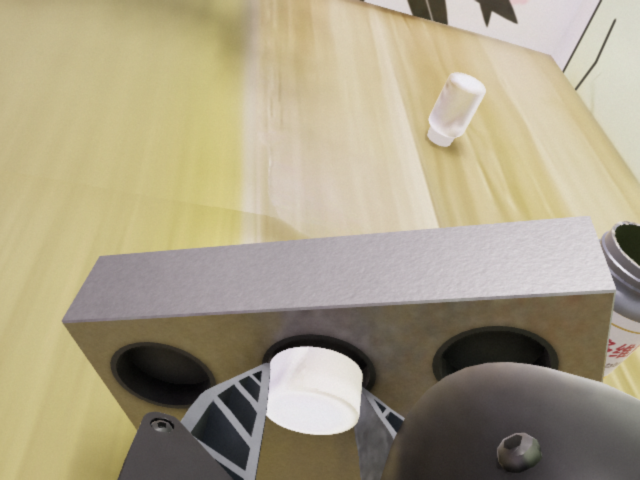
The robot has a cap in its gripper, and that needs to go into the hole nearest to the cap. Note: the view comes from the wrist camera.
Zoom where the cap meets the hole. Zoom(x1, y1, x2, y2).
zoom(200, 280, 380, 460)
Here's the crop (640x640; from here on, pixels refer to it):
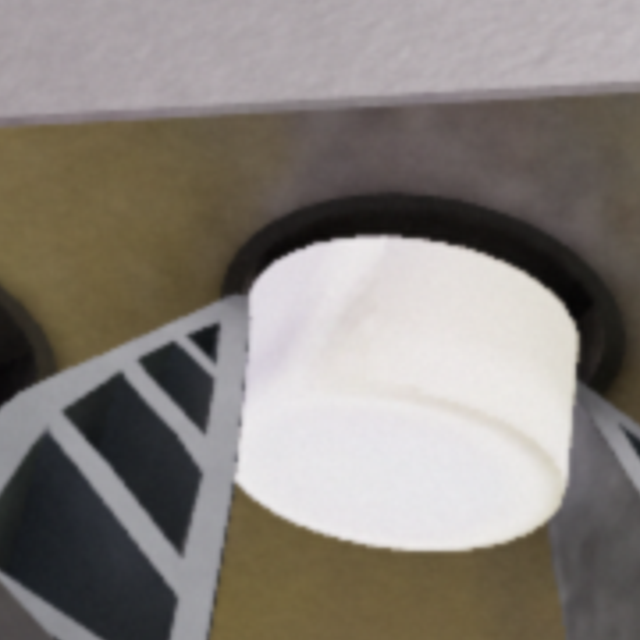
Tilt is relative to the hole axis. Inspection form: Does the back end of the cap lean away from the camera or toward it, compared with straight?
The back end leans 7° away from the camera.
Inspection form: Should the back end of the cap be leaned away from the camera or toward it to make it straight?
The back end should be leaned 7° toward the camera.
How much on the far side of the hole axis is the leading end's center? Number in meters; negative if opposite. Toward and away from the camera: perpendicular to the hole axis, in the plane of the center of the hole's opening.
-0.003
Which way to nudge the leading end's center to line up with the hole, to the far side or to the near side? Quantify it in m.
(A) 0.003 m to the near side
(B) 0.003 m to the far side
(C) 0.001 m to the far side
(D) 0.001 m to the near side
B
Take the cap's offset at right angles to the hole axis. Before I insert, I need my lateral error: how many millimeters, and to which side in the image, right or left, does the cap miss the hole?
1 mm, left
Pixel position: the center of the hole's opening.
(421, 328)
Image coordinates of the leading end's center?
(413, 321)
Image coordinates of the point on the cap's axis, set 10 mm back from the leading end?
(397, 431)
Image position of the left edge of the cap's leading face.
(249, 296)
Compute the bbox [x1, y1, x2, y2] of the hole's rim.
[242, 209, 602, 435]
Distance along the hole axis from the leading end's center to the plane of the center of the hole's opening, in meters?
0.002 m
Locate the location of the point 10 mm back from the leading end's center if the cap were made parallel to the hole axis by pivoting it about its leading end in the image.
(397, 422)
